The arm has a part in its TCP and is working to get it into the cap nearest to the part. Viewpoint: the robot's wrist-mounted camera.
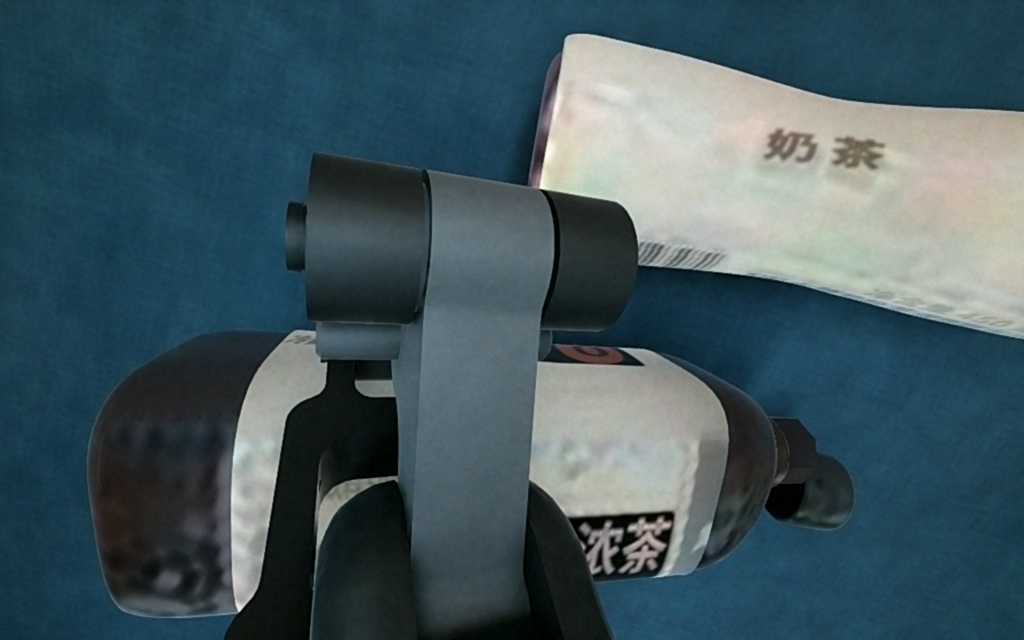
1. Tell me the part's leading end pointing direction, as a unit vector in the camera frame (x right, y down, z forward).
[0.97, 0.06, 0.24]

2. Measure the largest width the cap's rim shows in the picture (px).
69 px

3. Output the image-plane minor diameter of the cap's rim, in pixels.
43 px

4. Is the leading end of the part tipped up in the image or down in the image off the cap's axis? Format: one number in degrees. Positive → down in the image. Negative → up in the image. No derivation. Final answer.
-10.6

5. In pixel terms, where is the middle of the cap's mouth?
(780, 481)

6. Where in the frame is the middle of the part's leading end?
(788, 448)

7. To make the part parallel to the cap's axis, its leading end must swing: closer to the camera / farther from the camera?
Closer

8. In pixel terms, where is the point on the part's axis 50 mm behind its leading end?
(662, 449)

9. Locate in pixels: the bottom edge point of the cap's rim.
(777, 516)

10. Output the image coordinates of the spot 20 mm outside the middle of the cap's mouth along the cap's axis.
(727, 470)

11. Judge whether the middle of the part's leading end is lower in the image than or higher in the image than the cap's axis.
Higher

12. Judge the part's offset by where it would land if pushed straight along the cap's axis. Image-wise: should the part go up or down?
Down

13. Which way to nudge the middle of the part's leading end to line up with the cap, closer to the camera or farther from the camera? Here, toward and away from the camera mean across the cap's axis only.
Farther

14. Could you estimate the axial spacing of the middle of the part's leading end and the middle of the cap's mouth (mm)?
4.6 mm
